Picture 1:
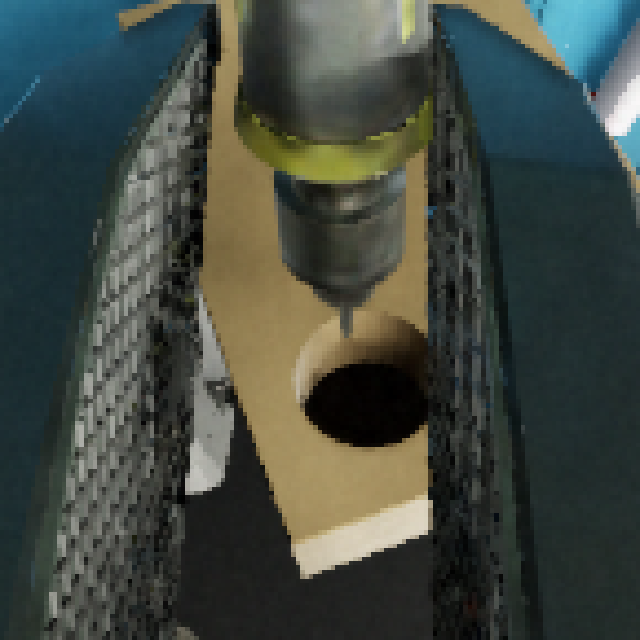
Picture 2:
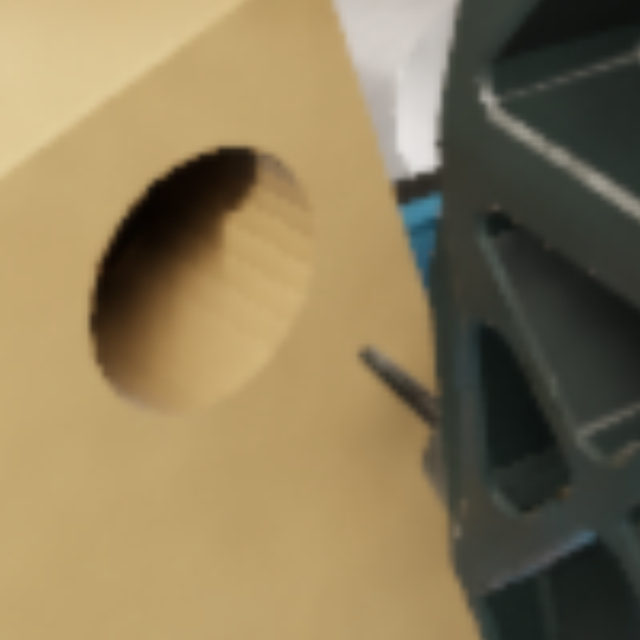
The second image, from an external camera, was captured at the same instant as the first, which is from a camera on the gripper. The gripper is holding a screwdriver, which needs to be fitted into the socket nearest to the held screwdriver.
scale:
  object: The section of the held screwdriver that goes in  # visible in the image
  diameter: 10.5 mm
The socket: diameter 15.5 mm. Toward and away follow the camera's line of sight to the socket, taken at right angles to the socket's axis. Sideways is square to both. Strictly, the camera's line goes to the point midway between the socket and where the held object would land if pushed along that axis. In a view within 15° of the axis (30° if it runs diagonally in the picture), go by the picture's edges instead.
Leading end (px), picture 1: (346, 334)
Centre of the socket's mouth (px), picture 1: (368, 377)
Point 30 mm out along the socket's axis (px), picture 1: (374, 239)
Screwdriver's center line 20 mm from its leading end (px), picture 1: (339, 184)
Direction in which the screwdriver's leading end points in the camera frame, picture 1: [-0.01, 0.77, 0.64]
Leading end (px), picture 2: (363, 351)
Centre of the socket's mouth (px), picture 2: (206, 281)
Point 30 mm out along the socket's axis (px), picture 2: (619, 522)
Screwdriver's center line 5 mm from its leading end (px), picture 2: (429, 407)
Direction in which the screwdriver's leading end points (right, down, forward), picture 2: [-0.62, -0.48, 0.62]
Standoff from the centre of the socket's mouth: 10 mm
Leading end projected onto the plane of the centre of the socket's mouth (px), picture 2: (237, 279)
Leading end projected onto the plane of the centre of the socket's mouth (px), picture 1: (347, 373)
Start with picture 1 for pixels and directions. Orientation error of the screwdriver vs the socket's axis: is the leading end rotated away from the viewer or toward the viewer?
Toward
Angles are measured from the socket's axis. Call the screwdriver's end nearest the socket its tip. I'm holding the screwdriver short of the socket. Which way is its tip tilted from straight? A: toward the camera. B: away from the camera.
A
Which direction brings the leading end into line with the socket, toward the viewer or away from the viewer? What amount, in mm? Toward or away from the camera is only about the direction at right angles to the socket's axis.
1 mm toward
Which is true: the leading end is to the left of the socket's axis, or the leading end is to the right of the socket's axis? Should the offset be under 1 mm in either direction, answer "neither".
Left
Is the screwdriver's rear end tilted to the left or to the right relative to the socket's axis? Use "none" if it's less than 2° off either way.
none
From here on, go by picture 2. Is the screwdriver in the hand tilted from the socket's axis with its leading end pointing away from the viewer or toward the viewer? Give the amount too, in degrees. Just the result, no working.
9.4° toward
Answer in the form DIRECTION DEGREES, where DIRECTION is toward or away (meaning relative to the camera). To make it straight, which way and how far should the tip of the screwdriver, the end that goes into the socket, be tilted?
away 9.4
